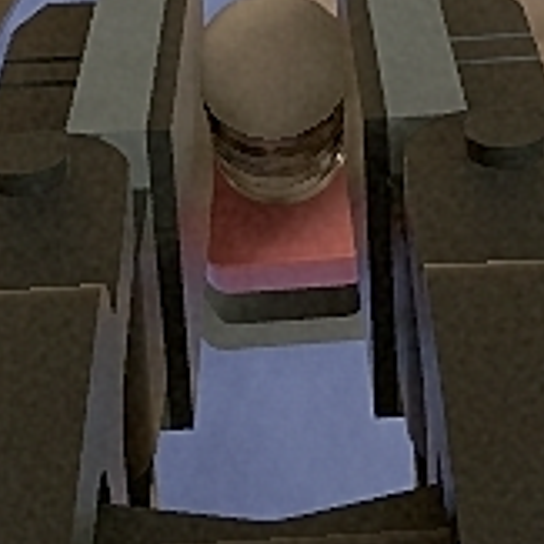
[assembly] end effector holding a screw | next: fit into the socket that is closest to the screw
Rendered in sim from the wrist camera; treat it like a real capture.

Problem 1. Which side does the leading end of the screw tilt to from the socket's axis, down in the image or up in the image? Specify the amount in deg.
Up, 1 degree

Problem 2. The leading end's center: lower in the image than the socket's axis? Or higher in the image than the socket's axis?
Lower

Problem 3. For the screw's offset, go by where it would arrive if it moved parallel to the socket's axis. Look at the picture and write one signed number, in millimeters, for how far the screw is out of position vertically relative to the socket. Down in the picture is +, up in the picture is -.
+1.9 mm
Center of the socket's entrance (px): [284, 206]
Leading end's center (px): [281, 172]
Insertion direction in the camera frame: [0.00, 0.41, 0.91]

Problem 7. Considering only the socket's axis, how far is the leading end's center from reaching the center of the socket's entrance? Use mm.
Unclear when looking along the axis: roughly 7 to 29 mm. A look from the side would help.
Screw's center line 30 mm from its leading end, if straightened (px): [269, 68]
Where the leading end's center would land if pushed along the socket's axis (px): [287, 224]
